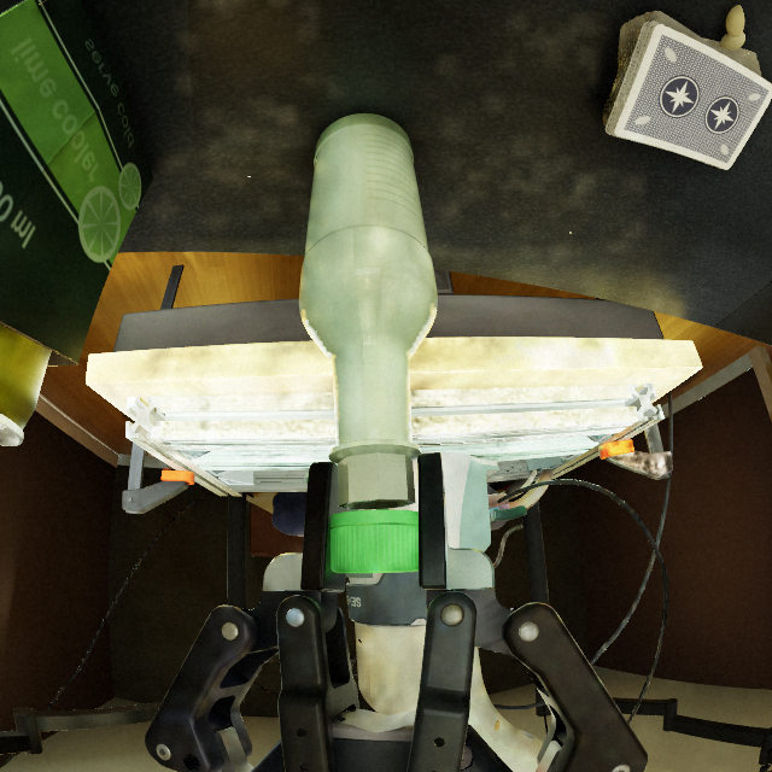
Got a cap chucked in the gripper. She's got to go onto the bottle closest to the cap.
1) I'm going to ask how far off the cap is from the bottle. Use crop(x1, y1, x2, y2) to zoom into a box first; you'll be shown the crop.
crop(300, 480, 430, 610)
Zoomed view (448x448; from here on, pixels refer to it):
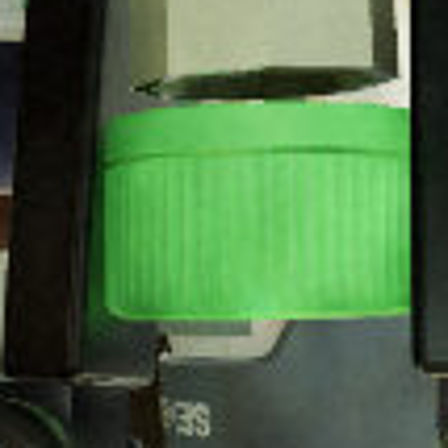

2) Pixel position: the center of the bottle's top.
(267, 85)

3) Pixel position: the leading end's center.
(268, 126)

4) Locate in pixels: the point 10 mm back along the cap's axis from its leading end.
(271, 248)

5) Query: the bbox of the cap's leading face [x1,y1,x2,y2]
[105, 100, 431, 146]

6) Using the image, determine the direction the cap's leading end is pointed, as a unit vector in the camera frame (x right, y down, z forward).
[-0.03, -0.89, 0.45]

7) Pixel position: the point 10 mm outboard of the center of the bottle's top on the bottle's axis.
(273, 209)

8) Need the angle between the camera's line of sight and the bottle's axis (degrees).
82

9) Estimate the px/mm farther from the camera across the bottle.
1.7

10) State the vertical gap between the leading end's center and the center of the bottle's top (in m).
0.0031

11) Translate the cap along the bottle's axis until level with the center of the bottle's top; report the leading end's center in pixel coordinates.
(267, 88)

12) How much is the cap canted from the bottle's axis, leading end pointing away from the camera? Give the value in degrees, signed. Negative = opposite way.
2

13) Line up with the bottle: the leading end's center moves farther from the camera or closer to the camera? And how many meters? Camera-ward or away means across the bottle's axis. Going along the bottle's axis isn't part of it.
Unclear from this view: somewhere between 0.0050 m closer and 0.0060 m farther. A closer look or another angle would help.
